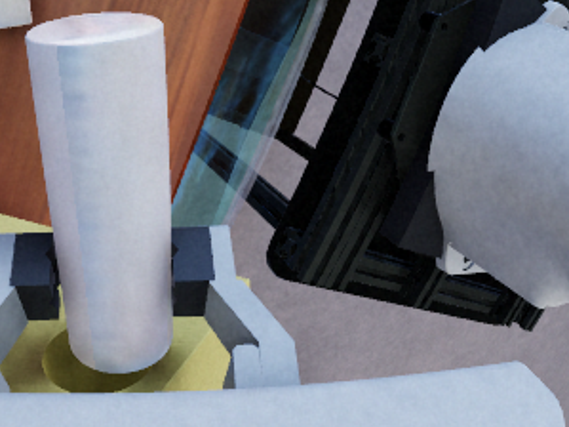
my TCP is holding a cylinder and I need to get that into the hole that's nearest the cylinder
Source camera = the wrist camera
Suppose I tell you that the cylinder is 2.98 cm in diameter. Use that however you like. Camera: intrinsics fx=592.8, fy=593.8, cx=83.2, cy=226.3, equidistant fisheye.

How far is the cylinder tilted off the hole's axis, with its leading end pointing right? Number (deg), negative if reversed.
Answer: -2

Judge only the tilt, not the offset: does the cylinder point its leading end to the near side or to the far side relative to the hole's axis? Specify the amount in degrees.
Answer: 2° to the far side

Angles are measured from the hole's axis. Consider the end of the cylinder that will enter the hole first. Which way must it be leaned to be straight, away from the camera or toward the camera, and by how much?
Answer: Toward the camera, 2°
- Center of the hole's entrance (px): (98, 354)
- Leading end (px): (120, 337)
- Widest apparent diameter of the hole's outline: 114 px
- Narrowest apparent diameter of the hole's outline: 75 px
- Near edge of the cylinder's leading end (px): (126, 373)
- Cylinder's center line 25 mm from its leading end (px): (115, 267)
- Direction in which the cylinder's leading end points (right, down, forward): [0.10, 0.85, 0.52]
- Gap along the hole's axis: 6.3 mm
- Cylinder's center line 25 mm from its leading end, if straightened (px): (111, 265)
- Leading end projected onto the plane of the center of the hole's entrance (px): (122, 353)
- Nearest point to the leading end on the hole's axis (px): (96, 338)
